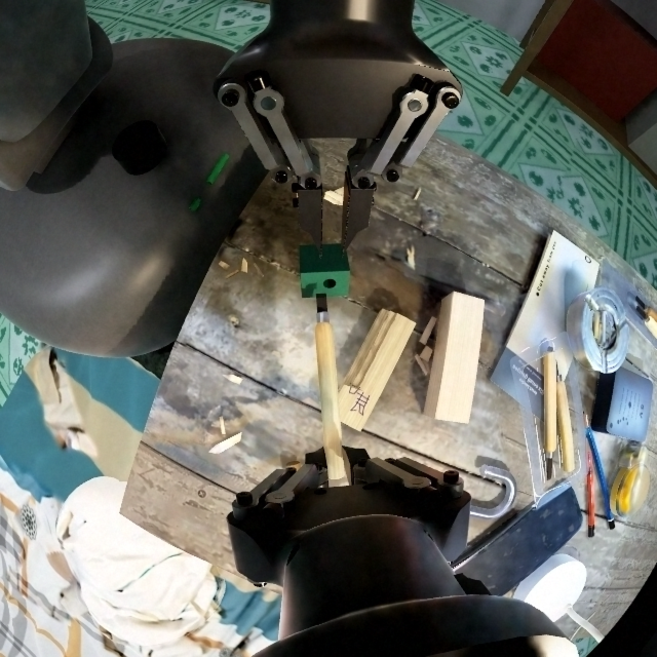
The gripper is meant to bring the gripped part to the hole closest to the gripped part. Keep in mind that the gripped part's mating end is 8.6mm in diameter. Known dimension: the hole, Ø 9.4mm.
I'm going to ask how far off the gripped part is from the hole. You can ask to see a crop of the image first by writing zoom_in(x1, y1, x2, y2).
zoom_in(260, 250, 370, 360)
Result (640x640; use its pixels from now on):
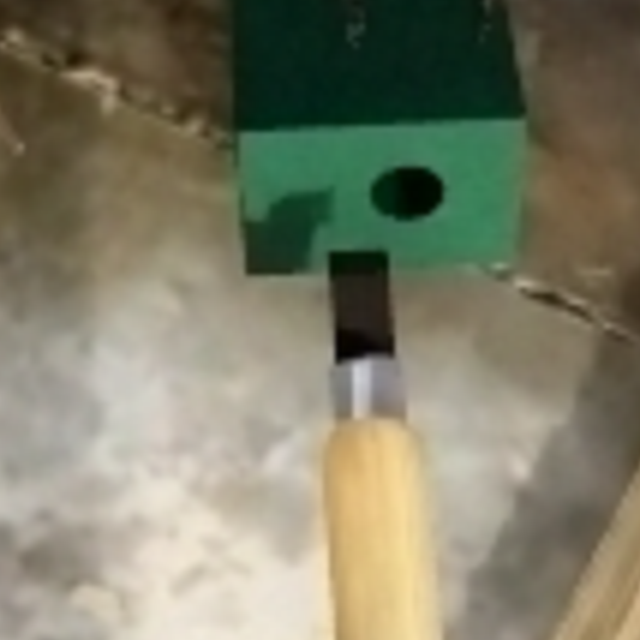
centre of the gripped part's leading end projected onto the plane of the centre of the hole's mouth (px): x=351, y=181
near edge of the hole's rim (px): x=405, y=165
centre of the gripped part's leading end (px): x=357, y=249
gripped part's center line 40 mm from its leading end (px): x=384, y=590
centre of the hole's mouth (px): x=407, y=193

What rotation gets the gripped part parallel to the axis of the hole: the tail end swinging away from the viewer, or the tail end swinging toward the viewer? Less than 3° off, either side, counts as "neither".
toward

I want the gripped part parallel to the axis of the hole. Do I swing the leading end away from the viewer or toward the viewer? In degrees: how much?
away, 31°
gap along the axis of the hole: 11.4 mm
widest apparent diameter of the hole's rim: 77 px
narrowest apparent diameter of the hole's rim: 53 px
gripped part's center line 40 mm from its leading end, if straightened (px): x=380, y=527
